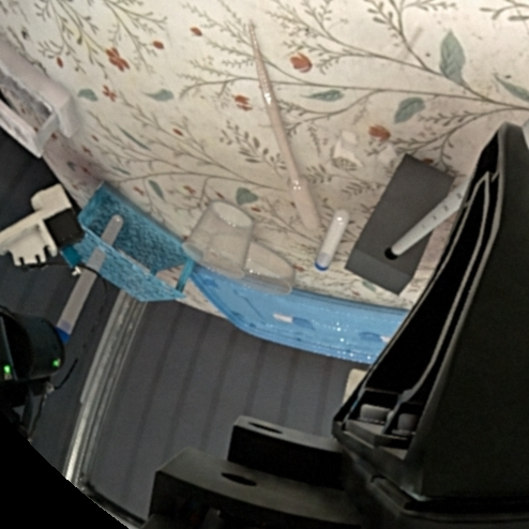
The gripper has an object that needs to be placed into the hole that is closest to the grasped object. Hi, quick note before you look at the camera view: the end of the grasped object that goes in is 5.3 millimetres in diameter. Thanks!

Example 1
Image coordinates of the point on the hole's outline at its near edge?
(387, 259)

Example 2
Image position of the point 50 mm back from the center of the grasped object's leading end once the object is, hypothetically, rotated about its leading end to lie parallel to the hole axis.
(427, 201)

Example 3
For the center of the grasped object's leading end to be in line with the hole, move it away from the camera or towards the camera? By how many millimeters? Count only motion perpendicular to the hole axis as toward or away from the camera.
Towards, 3 mm

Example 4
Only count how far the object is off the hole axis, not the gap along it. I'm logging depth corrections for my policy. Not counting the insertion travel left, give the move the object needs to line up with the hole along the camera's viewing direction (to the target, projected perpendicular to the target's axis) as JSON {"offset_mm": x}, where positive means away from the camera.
{"offset_mm": -3}

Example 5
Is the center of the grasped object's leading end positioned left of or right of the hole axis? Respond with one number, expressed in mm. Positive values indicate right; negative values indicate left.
1

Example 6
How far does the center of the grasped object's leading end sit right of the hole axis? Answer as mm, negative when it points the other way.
1

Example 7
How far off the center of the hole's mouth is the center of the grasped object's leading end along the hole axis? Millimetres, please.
0 mm

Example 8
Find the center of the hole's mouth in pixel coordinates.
(391, 253)

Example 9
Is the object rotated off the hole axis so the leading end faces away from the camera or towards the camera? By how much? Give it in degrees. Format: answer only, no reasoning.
Away, 11.0°

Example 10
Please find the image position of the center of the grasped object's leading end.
(396, 250)

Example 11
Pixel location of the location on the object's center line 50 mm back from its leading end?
(426, 225)
